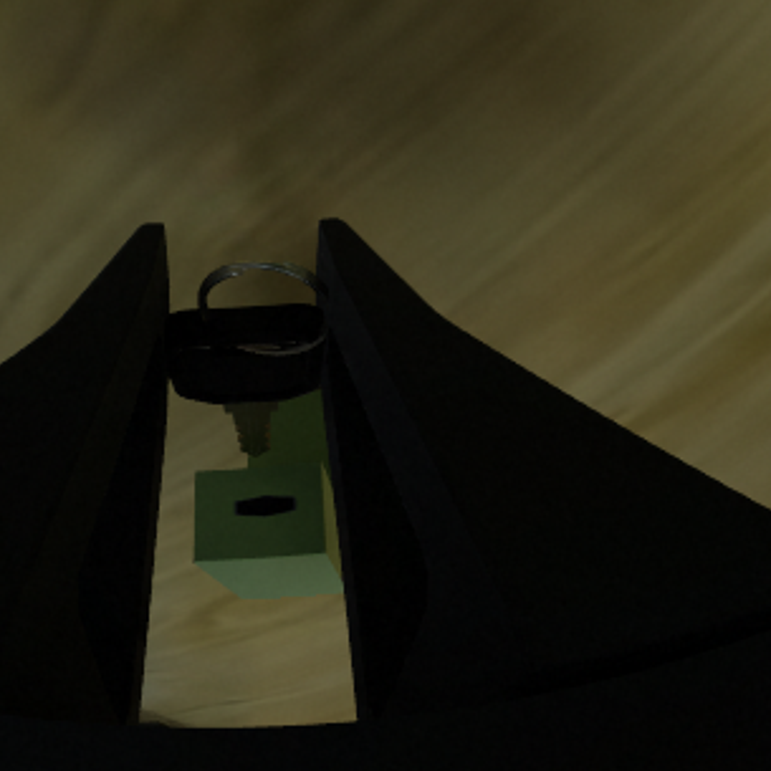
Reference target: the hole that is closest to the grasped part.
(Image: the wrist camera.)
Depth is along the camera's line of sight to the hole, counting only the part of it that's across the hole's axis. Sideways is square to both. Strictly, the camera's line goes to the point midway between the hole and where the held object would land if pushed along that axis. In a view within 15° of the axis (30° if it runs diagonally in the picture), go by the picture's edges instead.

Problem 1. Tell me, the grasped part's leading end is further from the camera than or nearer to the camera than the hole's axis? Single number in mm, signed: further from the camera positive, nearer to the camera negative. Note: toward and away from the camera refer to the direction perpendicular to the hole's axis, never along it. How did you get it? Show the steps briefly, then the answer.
Leading end at (255, 453), hole at (265, 506)
Gap along the axis ≈ 2.7 mm
Pushed straight in, it lands at (258, 458)
Its miss has a component of 45.0 px further from the camera
Scale that way ≈ 5.49 px/mm
Offset = 45.0 / 5.49 = 8.2 mm
Final answer: +8.2

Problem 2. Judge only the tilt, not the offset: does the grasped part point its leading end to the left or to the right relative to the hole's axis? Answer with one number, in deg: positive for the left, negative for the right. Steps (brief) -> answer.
Leading end at (255, 453)
50 mm back along its center line: (239, 295)
If it were straight, that would be at (181, 325)
The difference has a component of 65.4 px to the right
At about 8.49 px/mm, that's 65.4 / 8.49 = 7.7 mm
Its tail end leans asin(7.7 / 50) = 9° that way, so its leading end points to the left
Final answer: +9

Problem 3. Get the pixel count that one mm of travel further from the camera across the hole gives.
5.6
